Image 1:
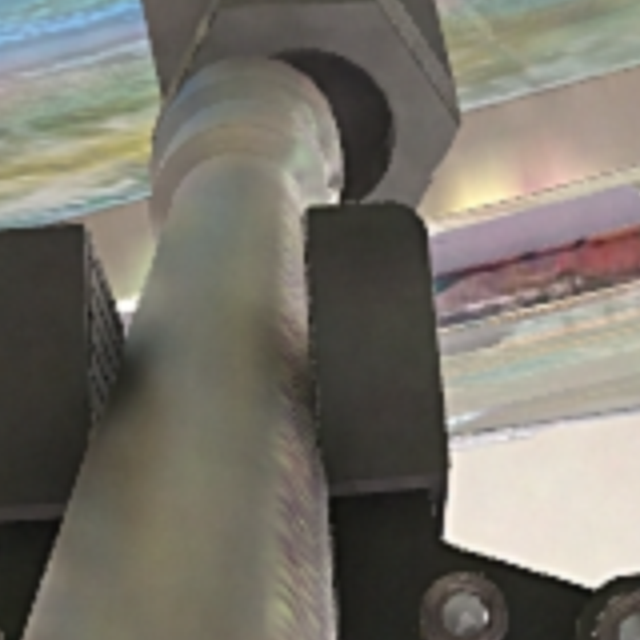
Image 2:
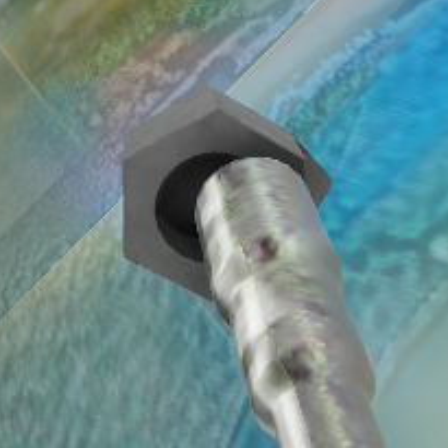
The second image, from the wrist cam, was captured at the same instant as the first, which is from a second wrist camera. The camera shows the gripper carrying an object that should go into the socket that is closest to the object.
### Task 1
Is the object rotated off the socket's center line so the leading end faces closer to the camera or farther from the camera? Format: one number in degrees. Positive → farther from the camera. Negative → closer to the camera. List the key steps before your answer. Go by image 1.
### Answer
Leading end at [250, 141]
50 mm back along its center line: [242, 207]
If it were straight, that would be at [229, 282]
The difference has a component of 72.4 px closer to the camera
At about 8.24 px/mm, that's 72.4 / 8.24 = 8.8 mm
Its rear end leans asin(8.8 / 50) = 10° that way, so its leading end points farther from the camera
So: 10

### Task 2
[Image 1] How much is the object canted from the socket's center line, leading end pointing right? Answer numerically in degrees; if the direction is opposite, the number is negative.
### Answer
-1

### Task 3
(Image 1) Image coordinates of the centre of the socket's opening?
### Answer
[305, 135]

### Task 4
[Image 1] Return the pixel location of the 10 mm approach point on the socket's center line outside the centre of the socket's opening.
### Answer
[304, 158]

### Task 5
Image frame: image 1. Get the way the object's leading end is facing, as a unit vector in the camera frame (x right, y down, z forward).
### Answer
[-0.04, -0.19, 0.98]

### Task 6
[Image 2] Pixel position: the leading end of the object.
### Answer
[251, 206]

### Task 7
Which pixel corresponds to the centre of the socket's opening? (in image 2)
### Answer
[214, 208]

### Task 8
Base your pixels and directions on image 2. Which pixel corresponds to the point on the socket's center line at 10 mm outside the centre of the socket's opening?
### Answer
[219, 226]

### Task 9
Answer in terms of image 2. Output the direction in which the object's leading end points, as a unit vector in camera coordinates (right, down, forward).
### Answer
[-0.17, -0.45, 0.88]

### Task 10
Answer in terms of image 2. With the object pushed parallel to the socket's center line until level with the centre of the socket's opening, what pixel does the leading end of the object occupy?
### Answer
[248, 197]

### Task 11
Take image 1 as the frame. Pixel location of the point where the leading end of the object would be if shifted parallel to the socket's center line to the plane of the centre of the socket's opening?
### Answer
[252, 128]

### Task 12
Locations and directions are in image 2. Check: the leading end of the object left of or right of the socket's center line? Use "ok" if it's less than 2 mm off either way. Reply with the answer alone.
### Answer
right

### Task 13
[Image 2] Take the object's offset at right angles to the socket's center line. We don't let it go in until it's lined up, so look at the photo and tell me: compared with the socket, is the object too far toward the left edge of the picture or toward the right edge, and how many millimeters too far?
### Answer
Toward the right edge, 7.6 mm
